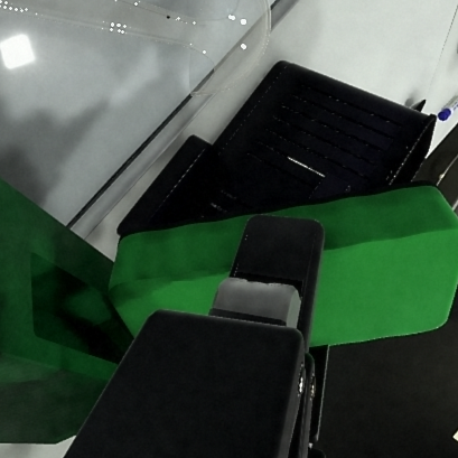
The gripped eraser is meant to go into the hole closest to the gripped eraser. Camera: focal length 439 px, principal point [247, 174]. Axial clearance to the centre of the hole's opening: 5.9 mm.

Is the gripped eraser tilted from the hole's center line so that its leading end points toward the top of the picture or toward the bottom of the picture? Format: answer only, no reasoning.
up
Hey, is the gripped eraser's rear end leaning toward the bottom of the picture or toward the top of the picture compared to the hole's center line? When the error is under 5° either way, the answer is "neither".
down
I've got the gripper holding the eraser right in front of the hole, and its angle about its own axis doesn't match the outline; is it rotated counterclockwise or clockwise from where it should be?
It's rotated 15° clockwise from where it should be.
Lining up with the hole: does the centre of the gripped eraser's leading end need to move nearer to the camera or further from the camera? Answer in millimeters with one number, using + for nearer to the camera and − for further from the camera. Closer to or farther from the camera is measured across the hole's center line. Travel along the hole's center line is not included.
19.4
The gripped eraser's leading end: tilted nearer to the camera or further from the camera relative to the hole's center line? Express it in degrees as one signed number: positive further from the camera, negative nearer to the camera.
0
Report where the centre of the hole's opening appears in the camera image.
[93, 319]
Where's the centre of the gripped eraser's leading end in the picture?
[135, 307]
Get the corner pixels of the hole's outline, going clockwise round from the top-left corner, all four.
[28, 249], [130, 309], [143, 373], [34, 335]
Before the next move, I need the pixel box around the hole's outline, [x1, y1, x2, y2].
[28, 249, 143, 373]
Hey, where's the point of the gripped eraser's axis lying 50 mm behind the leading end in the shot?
[283, 283]
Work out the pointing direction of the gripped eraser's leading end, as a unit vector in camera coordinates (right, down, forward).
[-0.98, 0.17, 0.04]
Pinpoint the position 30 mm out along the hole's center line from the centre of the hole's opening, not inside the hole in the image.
[187, 277]
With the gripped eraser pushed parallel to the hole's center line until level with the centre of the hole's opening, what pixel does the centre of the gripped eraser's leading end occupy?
[119, 314]
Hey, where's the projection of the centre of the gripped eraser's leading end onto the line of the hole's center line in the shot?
[112, 311]
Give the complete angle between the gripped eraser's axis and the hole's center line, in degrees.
14°
